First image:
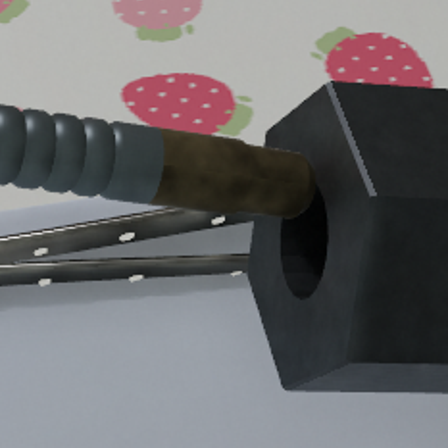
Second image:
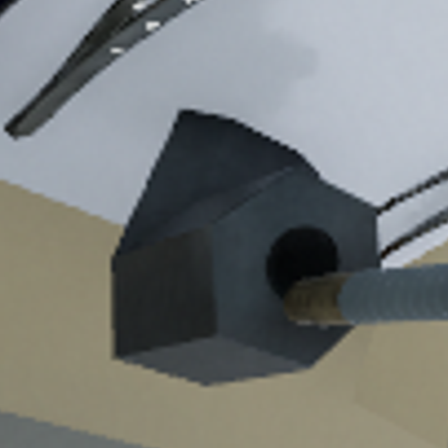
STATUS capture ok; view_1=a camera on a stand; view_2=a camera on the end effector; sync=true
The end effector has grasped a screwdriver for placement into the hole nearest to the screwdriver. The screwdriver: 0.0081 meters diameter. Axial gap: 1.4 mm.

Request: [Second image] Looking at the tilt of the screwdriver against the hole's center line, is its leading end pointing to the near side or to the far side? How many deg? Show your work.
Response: If it were straight, the screwdriver would be seen about 30° from end-on
It's seen about 29° from end-on
Its rear end leans 30 - 29 = 1° to the near side, so its leading end points to the far side
Final answer: 1° to the far side
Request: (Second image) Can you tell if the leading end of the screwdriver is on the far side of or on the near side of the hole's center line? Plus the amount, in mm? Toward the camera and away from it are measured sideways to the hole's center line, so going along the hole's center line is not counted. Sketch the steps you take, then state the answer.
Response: The second image: leading end at (300, 301), hole at (304, 264)
The first image: leading end at (305, 186), hole at (303, 238)
Let g be the gap along the axis, d the offset away from the second image's camera, and s the offset downward in the second image
s ≈ 6.1 mm
In the second image it looks -1.4 mm out along the axis: 0.51 g + 0.86 d - 0.03 s = -1.4
In the first image it looks 0.0 mm out along the axis: 0.92 g + 0.38 d - 0.08 s = 0.0
Solving: g = 1.5 mm, d = -2.3 mm
Final answer: 2.3 mm to the near side
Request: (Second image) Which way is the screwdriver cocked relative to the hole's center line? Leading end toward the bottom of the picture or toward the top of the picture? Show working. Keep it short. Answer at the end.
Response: Leading end at (300, 301)
30 mm back along its center line: (408, 294)
If it were straight, that would be at (409, 276)
The difference has a component of 16.8 px toward the bottom of the picture
At about 6.65 px/mm, that's 16.8 / 6.65 = 2.5 mm
Its rear end leans asin(2.5 / 30) = 5° that way, so its leading end points toward the top of the picture
Final answer: up
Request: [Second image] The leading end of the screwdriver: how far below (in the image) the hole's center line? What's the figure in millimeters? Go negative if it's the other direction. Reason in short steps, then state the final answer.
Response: Leading end at (300, 301), hole at (304, 264)
Gap along the axis ≈ 1.4 mm
Pushed straight in, it lands at (296, 302)
Its miss has a component of 35.7 px toward the bottom of the picture
Scale that way ≈ 5.85 px/mm
Offset = 35.7 / 5.85 = 6.1 mm
Final answer: 6.1
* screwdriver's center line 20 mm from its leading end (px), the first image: (131, 162)
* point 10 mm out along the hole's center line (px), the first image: (217, 234)
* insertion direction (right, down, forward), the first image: [0.96, 0.06, 0.29]
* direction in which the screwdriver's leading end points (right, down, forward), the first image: [0.94, 0.14, 0.32]
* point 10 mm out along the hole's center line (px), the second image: (336, 255)
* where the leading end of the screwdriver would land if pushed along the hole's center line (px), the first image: (317, 187)
